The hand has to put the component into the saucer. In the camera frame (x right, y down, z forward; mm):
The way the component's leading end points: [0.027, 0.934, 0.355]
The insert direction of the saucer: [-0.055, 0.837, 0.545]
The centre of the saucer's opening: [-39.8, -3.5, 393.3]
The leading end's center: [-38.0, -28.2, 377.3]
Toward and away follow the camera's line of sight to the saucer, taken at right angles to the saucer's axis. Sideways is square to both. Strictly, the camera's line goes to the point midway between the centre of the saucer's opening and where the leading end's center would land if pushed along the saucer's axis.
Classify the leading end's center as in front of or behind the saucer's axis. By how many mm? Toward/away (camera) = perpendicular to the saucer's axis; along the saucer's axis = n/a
0 mm
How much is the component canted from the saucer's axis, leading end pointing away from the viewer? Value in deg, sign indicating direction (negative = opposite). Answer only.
-13
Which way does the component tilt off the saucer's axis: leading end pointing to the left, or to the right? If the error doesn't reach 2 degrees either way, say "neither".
Right
